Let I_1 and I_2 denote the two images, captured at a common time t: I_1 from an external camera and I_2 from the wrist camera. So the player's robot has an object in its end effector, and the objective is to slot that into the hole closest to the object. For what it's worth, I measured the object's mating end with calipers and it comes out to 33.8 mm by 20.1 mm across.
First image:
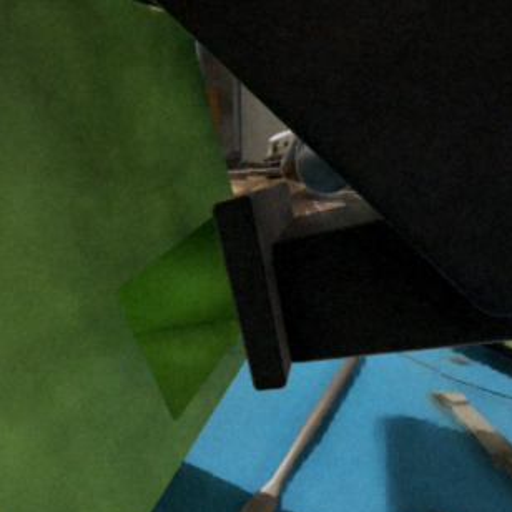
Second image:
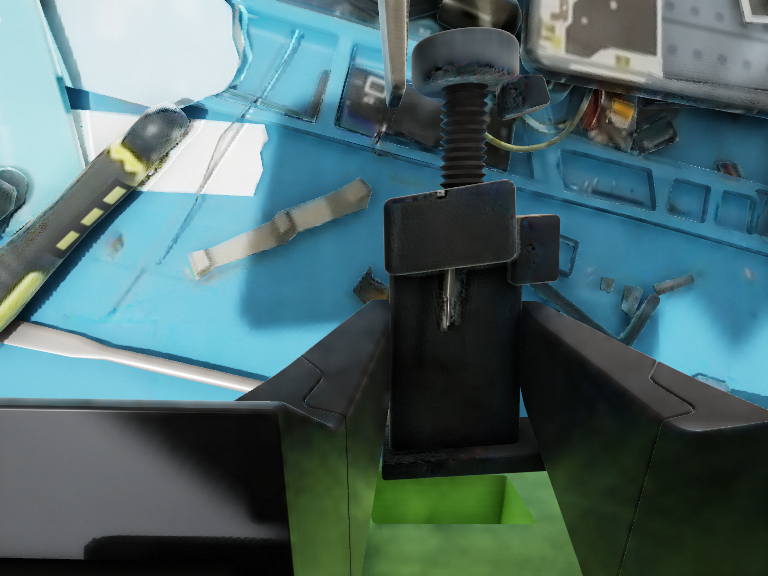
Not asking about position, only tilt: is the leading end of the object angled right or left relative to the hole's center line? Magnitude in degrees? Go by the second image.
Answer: 8 degrees right
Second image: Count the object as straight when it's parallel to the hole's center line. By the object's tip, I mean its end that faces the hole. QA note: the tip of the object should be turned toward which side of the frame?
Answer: Left
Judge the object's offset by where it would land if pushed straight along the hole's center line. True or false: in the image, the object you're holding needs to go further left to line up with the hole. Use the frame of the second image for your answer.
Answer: True
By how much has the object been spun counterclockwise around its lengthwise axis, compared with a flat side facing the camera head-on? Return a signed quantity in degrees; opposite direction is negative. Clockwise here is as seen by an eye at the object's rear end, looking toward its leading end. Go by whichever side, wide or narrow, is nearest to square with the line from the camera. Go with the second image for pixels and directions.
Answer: +7
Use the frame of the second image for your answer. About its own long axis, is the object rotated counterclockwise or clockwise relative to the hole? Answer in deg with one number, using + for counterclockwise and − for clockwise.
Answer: -7
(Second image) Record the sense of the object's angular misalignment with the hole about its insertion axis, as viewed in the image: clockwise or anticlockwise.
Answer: clockwise
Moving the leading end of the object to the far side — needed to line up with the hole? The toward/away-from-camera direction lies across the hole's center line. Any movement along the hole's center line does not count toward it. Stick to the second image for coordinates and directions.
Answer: yes
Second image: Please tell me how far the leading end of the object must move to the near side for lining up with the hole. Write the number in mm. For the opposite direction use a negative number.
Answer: -3
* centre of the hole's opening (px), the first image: [201, 304]
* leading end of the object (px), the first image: [261, 270]
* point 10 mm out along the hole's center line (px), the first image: [259, 293]
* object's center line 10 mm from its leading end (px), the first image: [340, 252]
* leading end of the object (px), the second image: [463, 454]
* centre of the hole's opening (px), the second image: [446, 496]
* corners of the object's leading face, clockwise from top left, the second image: [382, 437], [531, 431], [559, 475], [381, 482]
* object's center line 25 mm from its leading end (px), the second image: [460, 338]
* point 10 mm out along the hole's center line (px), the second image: [451, 454]
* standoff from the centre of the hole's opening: 12 mm
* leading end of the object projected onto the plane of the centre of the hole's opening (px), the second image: [456, 506]
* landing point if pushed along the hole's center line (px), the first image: [189, 286]
